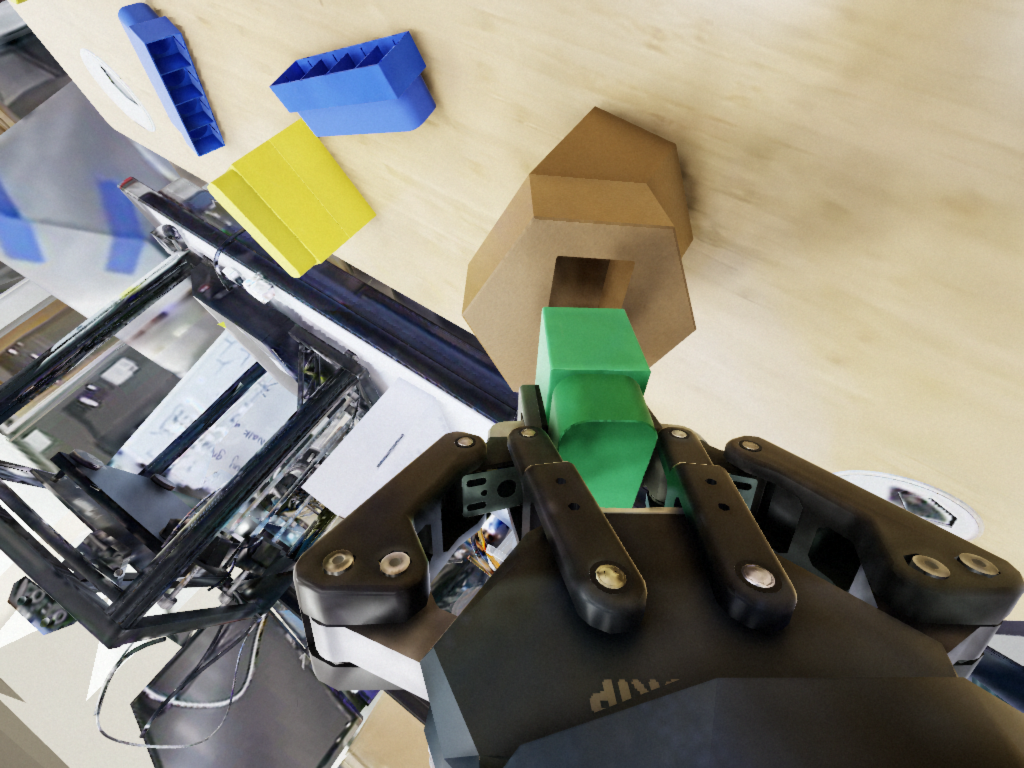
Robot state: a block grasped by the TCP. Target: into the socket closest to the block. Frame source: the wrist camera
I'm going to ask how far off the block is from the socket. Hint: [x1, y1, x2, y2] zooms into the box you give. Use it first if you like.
[340, 200, 730, 590]
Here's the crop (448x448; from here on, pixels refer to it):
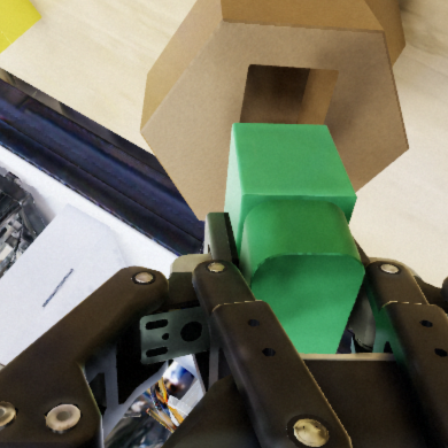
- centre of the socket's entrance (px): (277, 141)
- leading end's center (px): (267, 199)
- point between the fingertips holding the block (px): (271, 240)
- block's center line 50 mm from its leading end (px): (289, 307)
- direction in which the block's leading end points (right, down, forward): [-0.01, -0.64, 0.77]
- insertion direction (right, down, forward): [-0.01, -0.70, 0.72]
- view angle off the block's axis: 39.4°
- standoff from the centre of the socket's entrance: 27.0 mm
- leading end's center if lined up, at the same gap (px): (286, 186)
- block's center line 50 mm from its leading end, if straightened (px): (286, 315)
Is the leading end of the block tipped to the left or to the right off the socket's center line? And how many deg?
left, 1.3°
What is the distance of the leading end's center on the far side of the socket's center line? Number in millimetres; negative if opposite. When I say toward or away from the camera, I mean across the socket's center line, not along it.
4.5
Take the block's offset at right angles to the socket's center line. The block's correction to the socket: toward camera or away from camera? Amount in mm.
Toward camera, 4.5 mm.
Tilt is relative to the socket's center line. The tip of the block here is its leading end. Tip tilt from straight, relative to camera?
4.0° away from the camera.
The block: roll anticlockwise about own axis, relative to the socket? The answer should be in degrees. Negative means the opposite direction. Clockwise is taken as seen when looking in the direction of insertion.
2.4
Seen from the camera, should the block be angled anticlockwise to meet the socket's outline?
No
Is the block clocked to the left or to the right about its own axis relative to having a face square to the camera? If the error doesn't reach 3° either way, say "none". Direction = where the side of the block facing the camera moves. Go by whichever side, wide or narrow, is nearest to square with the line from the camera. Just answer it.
right
